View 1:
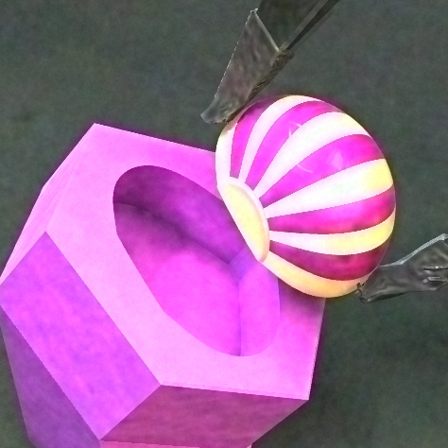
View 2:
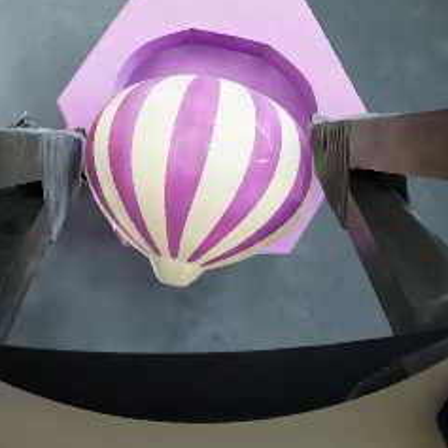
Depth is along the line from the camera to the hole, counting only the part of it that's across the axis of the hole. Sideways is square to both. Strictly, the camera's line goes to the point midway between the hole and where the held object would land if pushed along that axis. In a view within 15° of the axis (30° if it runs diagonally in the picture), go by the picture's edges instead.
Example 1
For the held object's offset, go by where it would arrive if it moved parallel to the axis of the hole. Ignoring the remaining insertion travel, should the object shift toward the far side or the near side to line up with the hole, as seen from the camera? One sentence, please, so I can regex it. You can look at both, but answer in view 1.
It should shift toward the near side.
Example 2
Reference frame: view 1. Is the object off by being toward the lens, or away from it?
Away from the lens, 18 mm.
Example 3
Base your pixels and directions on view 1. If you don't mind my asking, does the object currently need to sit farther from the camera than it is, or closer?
closer
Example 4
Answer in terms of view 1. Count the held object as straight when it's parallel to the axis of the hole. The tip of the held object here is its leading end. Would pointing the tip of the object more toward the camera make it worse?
No
